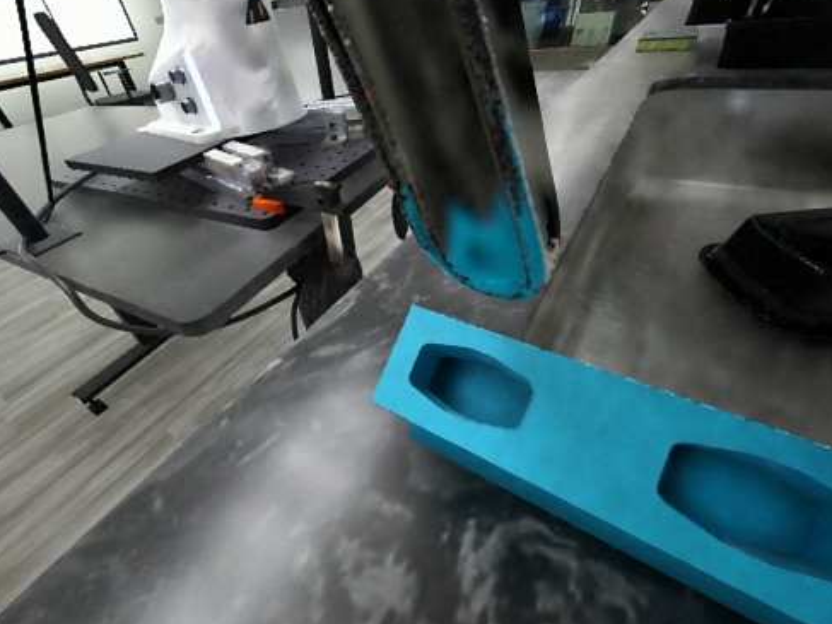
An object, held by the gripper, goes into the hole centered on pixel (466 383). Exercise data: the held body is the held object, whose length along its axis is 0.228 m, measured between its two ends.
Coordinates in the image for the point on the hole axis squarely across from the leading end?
[455, 375]
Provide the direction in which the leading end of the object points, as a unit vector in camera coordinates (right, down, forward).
[0.40, 0.19, 0.90]
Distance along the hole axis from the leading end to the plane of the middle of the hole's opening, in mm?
Can't tell exactly from nearly end-on: about 7 to 18 mm. A side view would settle it.
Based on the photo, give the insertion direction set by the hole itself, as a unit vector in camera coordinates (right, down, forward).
[0.40, 0.24, 0.88]
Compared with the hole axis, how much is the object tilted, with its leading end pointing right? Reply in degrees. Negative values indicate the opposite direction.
0
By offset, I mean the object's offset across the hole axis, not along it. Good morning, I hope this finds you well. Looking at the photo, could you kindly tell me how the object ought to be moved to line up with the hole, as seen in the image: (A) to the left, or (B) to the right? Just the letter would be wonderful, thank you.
A
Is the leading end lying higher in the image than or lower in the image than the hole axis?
Higher
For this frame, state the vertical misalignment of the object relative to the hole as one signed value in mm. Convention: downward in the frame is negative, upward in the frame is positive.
+18 mm
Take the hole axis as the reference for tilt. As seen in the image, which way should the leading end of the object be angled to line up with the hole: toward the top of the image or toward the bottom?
bottom
